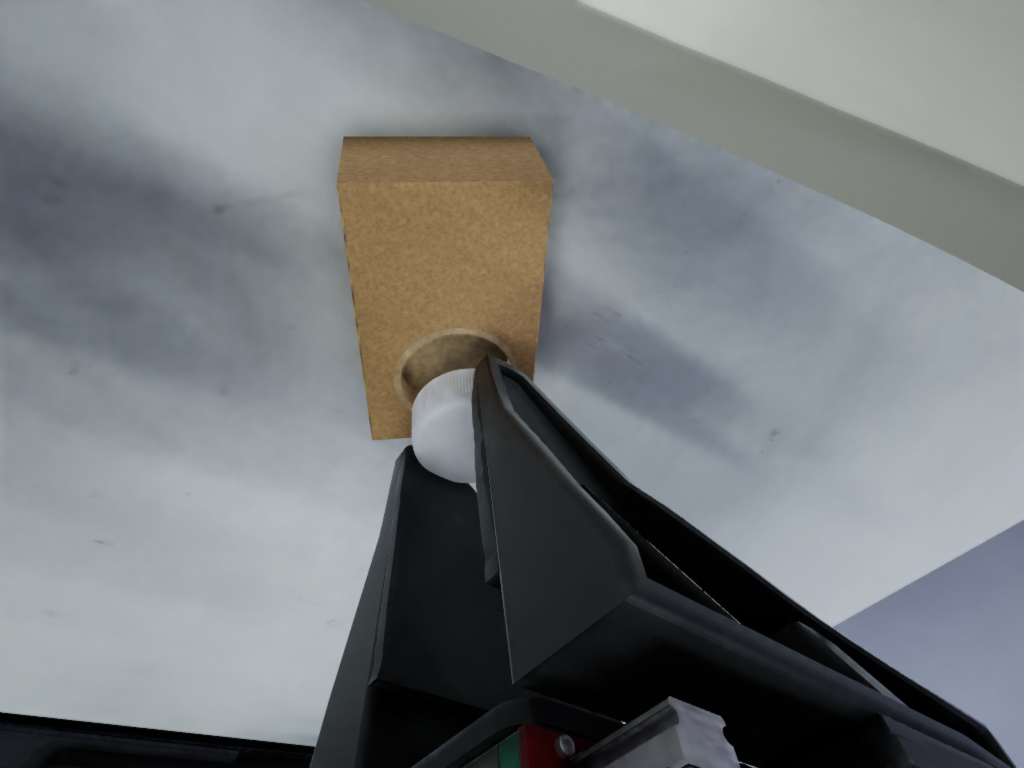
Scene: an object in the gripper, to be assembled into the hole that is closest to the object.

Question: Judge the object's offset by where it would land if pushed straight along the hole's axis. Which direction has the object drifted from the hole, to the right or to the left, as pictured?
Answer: It has drifted to the right.
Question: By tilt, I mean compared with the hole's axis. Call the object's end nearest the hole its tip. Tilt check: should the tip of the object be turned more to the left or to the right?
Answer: left
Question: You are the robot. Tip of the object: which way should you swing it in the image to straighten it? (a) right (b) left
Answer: b
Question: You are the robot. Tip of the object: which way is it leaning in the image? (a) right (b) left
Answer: a
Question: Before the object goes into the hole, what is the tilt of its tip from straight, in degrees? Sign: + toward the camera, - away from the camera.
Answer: -2°
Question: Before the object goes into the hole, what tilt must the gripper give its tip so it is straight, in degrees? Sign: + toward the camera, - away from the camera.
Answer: +2°
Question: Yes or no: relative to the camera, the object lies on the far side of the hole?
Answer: Yes
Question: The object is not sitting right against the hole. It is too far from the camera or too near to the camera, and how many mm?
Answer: Too far from the camera, by 1.5 mm.
